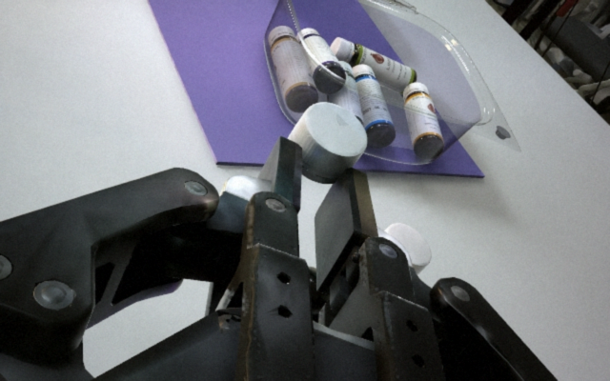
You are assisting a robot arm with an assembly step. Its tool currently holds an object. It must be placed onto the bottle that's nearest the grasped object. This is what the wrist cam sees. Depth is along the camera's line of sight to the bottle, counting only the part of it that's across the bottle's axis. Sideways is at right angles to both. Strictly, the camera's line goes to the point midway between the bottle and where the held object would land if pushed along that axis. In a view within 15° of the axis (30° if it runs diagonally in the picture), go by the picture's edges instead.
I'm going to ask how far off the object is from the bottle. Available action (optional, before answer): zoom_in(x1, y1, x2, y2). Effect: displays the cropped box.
zoom_in(90, 40, 420, 370)
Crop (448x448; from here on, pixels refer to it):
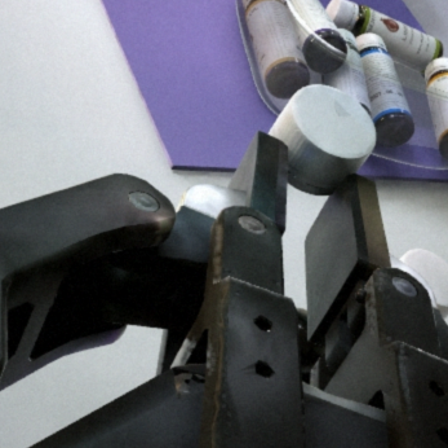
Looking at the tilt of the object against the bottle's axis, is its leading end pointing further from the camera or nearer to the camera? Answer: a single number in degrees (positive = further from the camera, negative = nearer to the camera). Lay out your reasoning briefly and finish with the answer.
If it were straight, the object would be seen about 57° from end-on
It's seen about 47° from end-on
Its top leans 57 - 47 = 10° nearer to the camera, so its leading end points further from the camera
Answer: 10
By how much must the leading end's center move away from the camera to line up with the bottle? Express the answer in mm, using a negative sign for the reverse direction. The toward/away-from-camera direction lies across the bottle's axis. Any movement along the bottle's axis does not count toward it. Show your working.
Leading end at (308, 157), bottle at (304, 333)
Gap along the axis ≈ 38.8 mm
Pushed straight on, it lands at (234, 260)
Its miss has a component of 13.3 px further from the camera
Scale that way ≈ 2.68 px/mm
Offset = 13.3 / 2.68 = 5.0 mm
Answer: -5.0
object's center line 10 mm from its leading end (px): (327, 130)
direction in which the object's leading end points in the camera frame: [-0.42, 0.56, 0.72]
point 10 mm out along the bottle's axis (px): (324, 311)
